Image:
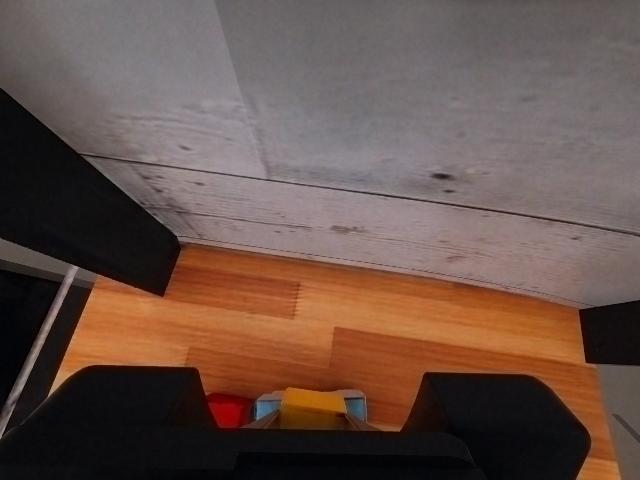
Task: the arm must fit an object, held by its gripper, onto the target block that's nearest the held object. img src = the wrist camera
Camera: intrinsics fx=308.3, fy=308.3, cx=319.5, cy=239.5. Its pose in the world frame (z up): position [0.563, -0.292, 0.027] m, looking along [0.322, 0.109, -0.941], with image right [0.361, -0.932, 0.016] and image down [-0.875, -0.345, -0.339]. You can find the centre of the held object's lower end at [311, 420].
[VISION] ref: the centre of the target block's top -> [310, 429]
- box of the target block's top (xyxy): [251, 396, 369, 464]
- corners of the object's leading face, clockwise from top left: [287, 386], [343, 394], [336, 456], [278, 447]
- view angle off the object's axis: 18.7°
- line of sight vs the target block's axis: 11.7°
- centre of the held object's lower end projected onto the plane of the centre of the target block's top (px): [311, 418]
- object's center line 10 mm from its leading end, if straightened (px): [311, 424]
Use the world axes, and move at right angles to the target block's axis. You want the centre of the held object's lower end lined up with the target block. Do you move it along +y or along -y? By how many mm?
1.4 mm -y
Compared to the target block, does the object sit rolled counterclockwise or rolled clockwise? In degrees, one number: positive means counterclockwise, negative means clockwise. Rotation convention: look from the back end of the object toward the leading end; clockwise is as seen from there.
-9.1
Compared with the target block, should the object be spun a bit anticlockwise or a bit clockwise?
anticlockwise
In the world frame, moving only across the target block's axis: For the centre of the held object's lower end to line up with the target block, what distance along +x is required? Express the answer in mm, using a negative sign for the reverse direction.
-4.7
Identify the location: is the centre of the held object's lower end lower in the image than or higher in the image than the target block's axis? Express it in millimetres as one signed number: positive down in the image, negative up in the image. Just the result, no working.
-4.8
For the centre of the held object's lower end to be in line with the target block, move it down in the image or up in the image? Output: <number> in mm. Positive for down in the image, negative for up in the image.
4.8
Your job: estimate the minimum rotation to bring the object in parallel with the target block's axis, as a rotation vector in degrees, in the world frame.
[-2, 8, 0]
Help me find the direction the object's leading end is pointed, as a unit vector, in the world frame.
[0.14, 0.04, -0.99]
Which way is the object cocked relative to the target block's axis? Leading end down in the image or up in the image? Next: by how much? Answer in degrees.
8.2° up
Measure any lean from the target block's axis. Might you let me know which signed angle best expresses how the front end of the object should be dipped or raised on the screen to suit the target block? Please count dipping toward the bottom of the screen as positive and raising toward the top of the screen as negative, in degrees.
+8.2°
